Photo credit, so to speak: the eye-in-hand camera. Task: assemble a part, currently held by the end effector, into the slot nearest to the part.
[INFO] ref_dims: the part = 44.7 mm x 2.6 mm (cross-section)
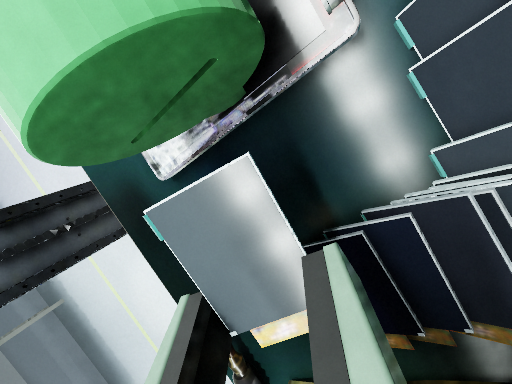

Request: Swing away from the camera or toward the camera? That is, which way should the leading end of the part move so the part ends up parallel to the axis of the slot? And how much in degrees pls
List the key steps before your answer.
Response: If it were straight, the part would be seen about 86° from end-on
It's seen about 93° from end-on
Its tail end leans 93 - 86 = 7° away from the camera, so its leading end points toward the camera
Answer: 7 deg away

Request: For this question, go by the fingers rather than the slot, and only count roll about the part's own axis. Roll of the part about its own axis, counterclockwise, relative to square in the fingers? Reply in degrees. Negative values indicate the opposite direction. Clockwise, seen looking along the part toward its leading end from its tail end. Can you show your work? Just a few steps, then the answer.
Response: Across its leading end, its midline runs from (139, 213) to (247, 150)
Square in the fingers, that would run from (144, 209) to (245, 152)
So it's rolled about 8° clockwise
Answer: -8

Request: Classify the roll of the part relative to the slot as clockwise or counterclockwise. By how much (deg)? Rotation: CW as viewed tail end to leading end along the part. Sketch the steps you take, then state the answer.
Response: Across its leading end, its midline runs from (139, 213) to (247, 150)
Matched to the slot, that would run from (151, 205) to (241, 155)
So it's rolled about 17° clockwise
Answer: 17 deg clockwise

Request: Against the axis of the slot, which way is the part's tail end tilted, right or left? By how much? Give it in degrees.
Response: 0 deg

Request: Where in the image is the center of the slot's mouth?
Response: (167, 107)

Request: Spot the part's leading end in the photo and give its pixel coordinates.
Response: (190, 184)

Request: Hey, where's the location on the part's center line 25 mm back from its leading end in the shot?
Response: (229, 244)

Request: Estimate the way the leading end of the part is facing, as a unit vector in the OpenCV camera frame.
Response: [-0.50, -0.84, -0.21]

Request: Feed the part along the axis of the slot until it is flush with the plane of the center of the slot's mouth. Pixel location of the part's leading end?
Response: (148, 119)

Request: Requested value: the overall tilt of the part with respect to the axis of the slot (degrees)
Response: 6
